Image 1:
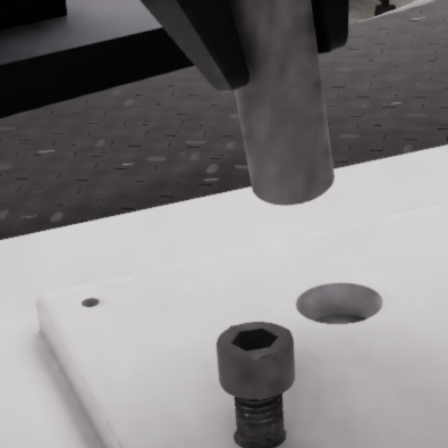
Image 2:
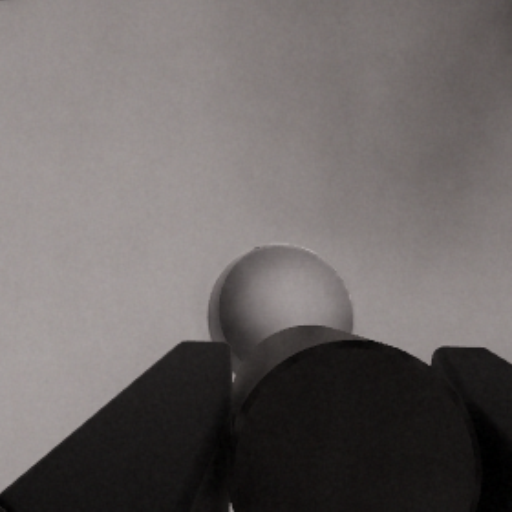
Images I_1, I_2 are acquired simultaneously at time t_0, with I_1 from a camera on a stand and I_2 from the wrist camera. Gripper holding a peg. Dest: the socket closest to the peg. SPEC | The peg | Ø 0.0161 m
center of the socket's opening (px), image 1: (339, 302)
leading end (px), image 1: (293, 183)
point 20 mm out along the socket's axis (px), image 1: (336, 211)
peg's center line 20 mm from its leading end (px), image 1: (279, 93)
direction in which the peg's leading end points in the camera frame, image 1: [0.18, 0.77, 0.61]
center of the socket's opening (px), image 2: (280, 317)
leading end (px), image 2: (310, 406)
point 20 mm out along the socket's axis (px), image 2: (256, 339)
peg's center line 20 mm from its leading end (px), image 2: (324, 425)
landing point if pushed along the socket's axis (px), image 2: (332, 367)
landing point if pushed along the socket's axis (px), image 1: (298, 298)

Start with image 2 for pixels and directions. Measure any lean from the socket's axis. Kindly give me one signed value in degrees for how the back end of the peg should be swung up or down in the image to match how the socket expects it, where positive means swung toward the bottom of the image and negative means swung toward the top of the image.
+6°

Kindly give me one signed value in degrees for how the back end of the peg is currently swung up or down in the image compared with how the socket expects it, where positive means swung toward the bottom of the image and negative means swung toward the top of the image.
-6°

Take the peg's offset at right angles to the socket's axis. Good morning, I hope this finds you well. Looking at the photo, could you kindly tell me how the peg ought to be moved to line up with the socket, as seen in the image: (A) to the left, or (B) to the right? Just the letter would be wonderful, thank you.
A

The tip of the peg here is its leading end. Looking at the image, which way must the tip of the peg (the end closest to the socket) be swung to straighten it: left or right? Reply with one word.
right

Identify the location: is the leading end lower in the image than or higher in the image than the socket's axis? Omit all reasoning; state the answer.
lower

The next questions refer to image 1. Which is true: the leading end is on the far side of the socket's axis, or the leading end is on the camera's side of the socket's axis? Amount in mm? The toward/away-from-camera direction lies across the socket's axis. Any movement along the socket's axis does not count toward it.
2 mm to the far side

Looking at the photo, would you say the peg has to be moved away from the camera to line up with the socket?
No
